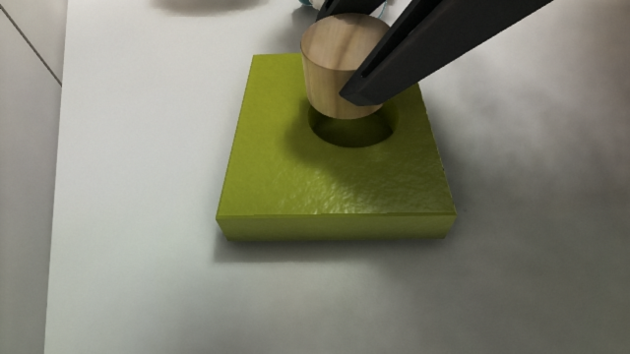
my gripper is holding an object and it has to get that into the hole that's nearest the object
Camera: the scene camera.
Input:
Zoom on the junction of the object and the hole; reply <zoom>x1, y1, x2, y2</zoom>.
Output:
<zoom>240, 10, 440, 210</zoom>
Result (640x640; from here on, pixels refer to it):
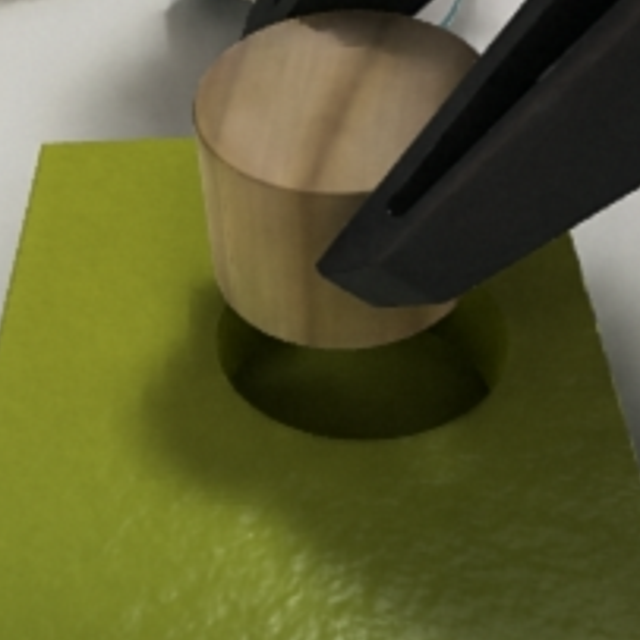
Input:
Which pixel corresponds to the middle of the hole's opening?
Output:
(361, 334)
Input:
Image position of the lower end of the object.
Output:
(343, 254)
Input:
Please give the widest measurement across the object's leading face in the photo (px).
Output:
263 px
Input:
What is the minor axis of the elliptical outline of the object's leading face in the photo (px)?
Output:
179 px
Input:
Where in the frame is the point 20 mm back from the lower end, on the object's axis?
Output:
(343, 107)
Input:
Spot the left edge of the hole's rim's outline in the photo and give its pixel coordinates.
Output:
(216, 330)
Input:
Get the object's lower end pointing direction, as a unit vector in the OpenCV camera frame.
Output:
[0.08, 0.55, 0.83]
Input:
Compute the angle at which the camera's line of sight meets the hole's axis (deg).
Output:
49°
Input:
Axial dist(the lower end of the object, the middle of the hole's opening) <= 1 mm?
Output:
No
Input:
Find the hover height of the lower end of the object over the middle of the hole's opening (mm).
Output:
9 mm
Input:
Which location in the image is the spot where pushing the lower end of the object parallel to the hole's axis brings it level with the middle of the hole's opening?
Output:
(341, 314)
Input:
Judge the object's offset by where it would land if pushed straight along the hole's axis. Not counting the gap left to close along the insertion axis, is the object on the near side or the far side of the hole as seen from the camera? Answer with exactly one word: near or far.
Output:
far
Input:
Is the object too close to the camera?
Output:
No.
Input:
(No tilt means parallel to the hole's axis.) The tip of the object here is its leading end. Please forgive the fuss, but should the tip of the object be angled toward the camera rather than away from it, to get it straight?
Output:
Yes
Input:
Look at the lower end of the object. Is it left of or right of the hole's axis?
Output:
Left
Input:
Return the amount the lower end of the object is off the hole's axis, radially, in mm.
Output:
4 mm
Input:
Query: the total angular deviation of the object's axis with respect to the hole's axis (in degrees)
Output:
5°
